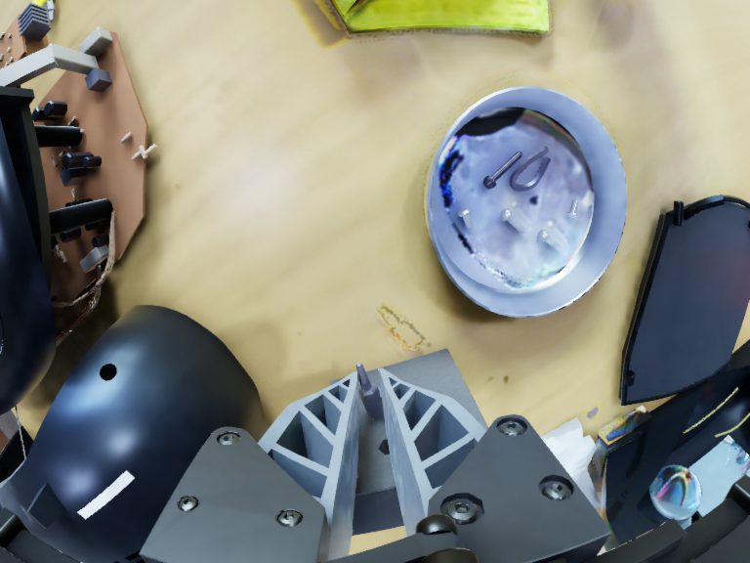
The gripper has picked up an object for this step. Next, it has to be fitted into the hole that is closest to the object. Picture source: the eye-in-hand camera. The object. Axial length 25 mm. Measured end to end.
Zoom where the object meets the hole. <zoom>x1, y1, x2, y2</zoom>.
<zoom>280, 300, 450, 470</zoom>
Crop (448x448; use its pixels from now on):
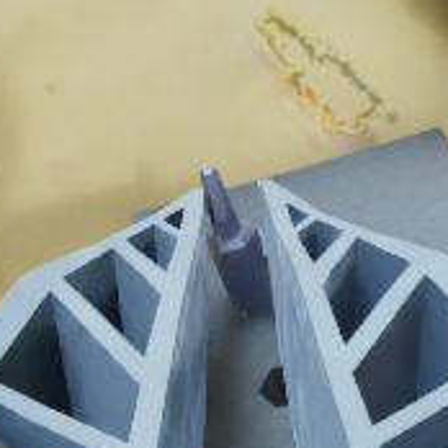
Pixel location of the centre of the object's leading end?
(259, 302)
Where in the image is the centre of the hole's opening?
(289, 384)
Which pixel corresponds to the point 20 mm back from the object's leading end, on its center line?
(213, 195)
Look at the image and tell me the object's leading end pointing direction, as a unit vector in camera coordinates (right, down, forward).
[0.30, 0.89, 0.33]
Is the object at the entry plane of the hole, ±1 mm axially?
yes
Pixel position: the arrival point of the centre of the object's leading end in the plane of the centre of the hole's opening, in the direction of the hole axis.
(260, 305)
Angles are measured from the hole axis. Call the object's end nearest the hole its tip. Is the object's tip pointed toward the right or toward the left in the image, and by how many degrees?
Toward the right, 2°
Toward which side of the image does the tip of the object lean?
Right
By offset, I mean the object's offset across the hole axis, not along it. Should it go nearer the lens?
Yes
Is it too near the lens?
No
